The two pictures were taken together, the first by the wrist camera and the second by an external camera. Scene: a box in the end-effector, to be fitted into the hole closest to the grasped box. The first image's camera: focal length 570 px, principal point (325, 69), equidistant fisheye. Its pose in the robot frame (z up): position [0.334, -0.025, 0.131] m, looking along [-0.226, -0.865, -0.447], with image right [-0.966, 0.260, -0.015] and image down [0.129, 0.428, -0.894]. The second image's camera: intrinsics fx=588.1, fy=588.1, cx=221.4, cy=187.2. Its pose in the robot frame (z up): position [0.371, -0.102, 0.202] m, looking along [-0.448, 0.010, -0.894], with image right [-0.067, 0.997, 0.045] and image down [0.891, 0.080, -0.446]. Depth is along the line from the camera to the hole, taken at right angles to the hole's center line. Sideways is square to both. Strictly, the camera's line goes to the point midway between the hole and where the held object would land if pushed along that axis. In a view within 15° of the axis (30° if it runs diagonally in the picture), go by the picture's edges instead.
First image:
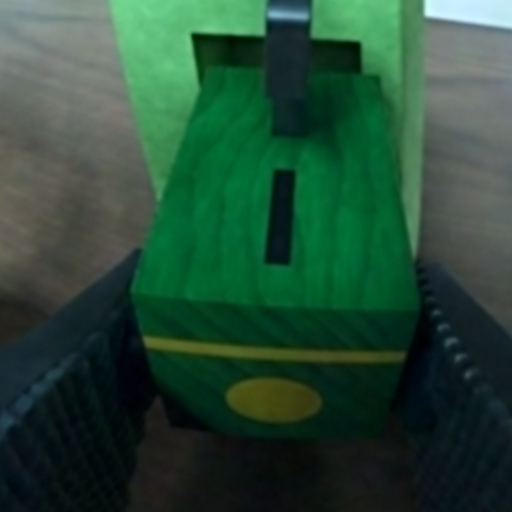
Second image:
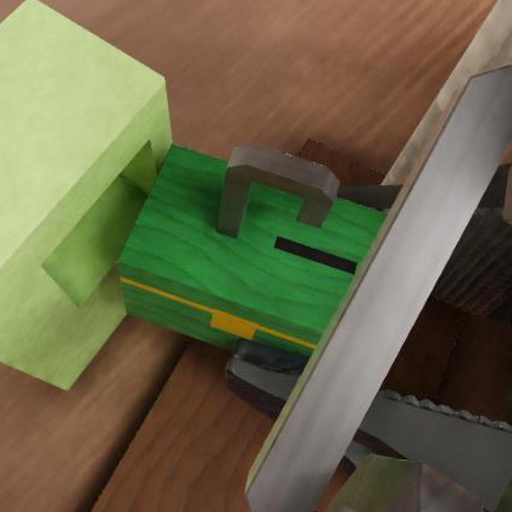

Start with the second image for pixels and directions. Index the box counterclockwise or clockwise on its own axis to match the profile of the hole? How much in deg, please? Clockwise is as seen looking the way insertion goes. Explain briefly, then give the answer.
Across its leading end, its midline runs from (121, 290) to (170, 180)
Matched to the hole, that would run from (122, 292) to (170, 176)
So it's rolled about 7° clockwise
Answer: 7° counterclockwise
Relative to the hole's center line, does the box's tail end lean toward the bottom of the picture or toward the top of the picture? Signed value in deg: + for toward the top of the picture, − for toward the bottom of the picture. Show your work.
Leading end at (147, 232)
30 mm back along its center line: (263, 271)
If it were straight, that would be at (249, 301)
The difference has a component of 33.5 px toward the top of the picture
At about 4.23 px/mm, that's 33.5 / 4.23 = 7.9 mm
Its tail end leans asin(7.9 / 30) = 15° that way, so its leading end points toward the bottom of the picture
Answer: +15
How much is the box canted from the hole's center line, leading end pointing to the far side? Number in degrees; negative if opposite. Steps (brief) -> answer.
If it were straight, the box would be seen about 74° from end-on
It's seen about 79° from end-on
Its tail end leans 79 - 74 = 5° to the far side, so its leading end points to the near side
Answer: -5
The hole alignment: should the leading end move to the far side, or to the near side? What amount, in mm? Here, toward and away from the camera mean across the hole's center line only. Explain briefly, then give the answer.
The second image: leading end at (147, 232), hole at (111, 229)
The first image: leading end at (290, 145), hole at (279, 120)
Let g be the gap along the axis, d the offset away from the second image's camera, and s the offset downward in the second image
s ≈ -4.5 mm
In the second image it looks 7.4 mm out along the axis: 0.94 g + 0.33 d + 0.01 s = 7.4
In the first image it looks 4.6 mm across the axis (right is positive): 0.72 d - 0.7 s = 4.6
Solving: g = 7.2 mm, d = 2.0 mm
Answer: 2.0 mm to the near side
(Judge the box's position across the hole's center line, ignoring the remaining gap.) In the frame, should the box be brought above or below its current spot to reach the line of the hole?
Below
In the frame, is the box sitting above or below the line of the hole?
Above
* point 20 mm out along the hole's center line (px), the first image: (243, 175)
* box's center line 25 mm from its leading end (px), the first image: (284, 232)
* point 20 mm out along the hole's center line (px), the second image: (177, 275)
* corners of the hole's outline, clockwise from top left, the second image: (149, 138), (162, 204), (78, 308), (40, 265)
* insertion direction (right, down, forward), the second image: [-0.82, -0.53, 0.22]
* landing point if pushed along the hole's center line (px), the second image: (124, 216)
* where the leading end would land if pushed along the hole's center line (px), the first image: (301, 126)
